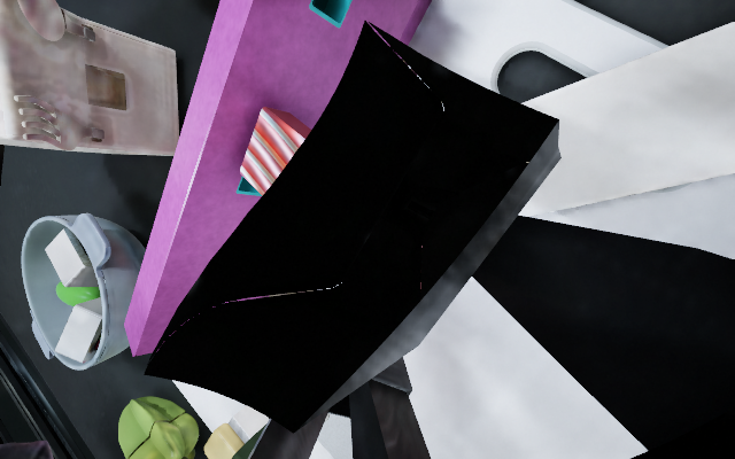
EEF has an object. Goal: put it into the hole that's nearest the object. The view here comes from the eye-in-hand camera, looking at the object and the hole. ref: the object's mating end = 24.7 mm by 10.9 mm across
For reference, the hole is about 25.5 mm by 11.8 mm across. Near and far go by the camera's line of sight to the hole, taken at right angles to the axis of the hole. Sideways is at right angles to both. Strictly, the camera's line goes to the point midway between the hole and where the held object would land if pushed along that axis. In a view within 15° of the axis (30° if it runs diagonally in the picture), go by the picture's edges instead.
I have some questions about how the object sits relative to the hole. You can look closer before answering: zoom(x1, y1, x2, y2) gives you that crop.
zoom(140, 20, 350, 230)
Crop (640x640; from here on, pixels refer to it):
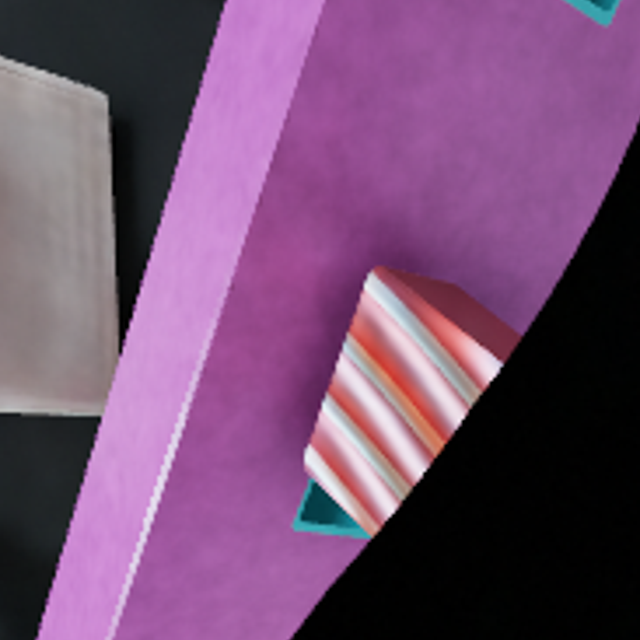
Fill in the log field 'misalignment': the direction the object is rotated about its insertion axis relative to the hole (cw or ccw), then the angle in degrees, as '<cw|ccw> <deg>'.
ccw 2
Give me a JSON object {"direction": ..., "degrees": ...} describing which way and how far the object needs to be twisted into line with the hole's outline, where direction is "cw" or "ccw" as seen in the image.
{"direction": "cw", "degrees": 2}
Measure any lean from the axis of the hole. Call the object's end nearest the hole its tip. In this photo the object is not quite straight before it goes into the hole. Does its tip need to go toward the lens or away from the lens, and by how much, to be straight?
Away from the lens, 8°
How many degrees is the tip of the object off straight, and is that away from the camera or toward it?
8°, toward the camera
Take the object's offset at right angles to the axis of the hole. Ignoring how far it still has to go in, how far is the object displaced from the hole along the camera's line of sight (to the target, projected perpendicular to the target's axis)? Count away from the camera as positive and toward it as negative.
-9.1 mm
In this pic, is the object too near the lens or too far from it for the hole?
Too near
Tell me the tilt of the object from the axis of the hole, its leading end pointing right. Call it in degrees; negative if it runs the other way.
-5
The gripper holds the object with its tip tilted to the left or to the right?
The tip is tilted to the left.
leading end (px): (374, 373)
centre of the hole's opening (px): (379, 437)
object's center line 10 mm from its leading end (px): (427, 420)
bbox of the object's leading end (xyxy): [297, 258, 451, 470]
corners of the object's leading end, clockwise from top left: (371, 258), (451, 279), (377, 470), (297, 467)
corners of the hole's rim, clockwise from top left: (374, 327), (462, 352), (384, 532), (298, 521)
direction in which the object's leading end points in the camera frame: [-0.69, -0.60, 0.40]
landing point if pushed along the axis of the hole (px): (364, 362)
